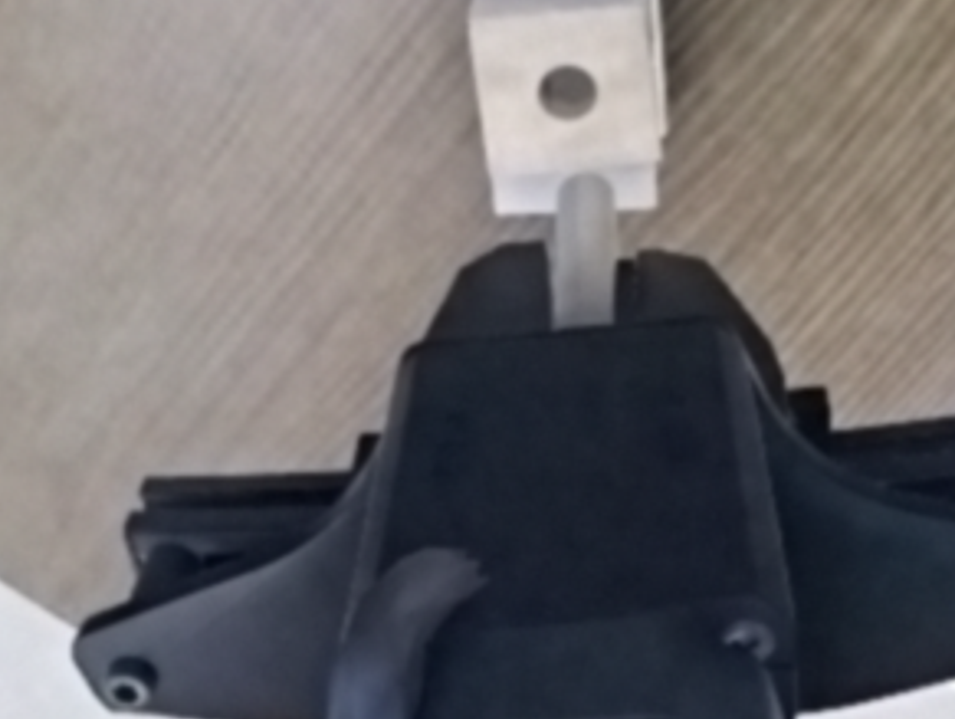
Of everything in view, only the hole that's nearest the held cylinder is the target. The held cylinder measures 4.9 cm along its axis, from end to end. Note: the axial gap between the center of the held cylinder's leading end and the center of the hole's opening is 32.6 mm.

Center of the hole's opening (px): [567, 93]
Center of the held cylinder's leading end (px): [585, 197]
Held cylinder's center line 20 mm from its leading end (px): [588, 276]
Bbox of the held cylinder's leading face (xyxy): [556, 172, 615, 221]
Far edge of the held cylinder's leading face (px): [584, 221]
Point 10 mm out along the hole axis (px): [566, 116]
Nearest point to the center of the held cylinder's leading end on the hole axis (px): [563, 175]
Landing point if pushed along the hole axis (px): [587, 113]

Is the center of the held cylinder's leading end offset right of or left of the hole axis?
Right

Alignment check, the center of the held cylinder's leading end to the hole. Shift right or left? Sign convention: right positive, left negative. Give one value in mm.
-3.4

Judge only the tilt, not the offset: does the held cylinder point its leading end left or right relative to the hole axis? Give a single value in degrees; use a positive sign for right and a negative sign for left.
-1.9

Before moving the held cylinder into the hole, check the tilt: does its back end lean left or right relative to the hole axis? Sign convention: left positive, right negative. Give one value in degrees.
-1.9

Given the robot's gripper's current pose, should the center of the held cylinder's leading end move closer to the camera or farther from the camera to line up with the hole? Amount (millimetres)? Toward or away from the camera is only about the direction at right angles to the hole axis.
3.5 mm closer

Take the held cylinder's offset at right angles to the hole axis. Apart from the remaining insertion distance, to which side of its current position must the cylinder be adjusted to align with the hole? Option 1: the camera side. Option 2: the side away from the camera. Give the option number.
1

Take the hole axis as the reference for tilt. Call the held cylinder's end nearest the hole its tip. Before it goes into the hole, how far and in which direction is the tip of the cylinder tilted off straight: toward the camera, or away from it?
7.1° toward the camera
